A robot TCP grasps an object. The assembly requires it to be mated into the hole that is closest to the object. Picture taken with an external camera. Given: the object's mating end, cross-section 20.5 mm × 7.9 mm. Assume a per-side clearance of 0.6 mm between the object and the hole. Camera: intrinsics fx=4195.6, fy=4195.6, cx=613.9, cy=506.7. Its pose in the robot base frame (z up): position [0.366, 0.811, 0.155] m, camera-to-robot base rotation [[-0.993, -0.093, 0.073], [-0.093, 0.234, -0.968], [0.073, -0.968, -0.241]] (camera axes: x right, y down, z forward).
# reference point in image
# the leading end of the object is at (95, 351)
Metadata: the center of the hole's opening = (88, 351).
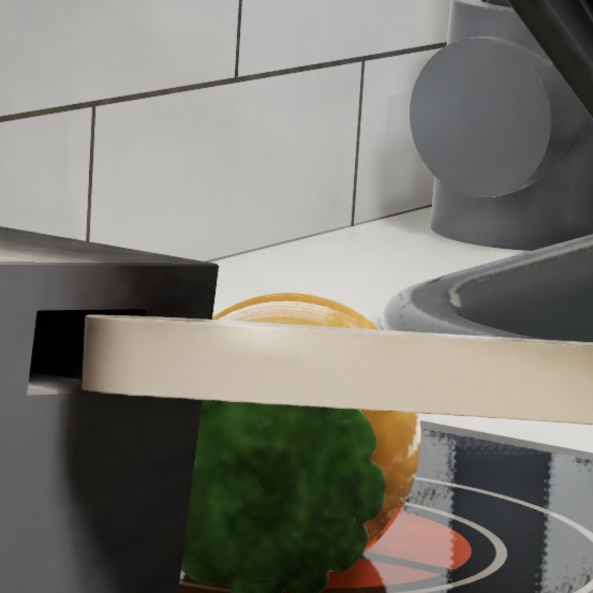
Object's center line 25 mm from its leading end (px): (305, 365)
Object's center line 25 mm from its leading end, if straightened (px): (295, 389)

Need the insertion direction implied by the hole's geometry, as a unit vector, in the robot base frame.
[0.93, -0.36, 0.00]

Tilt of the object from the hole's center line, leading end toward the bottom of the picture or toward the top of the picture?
Down

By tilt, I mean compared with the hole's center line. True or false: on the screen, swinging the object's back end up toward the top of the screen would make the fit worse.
True
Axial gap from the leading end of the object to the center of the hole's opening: 1 mm

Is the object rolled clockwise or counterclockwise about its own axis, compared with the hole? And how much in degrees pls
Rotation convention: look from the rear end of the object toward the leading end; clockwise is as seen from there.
1 deg clockwise

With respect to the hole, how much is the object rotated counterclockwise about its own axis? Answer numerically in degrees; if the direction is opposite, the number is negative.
-1
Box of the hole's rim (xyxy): [26, 308, 146, 395]
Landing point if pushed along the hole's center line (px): (87, 350)
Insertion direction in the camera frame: [-0.89, -0.17, 0.42]
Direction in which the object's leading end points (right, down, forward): [-0.93, -0.07, 0.36]

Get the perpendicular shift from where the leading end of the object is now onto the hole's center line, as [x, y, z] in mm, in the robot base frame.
[0.0, 0.0, -0.1]

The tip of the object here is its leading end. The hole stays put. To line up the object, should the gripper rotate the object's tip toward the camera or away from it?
Rotate the tip 3° away from the camera.

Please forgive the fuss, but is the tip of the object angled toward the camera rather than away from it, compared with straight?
Yes
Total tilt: 7 deg
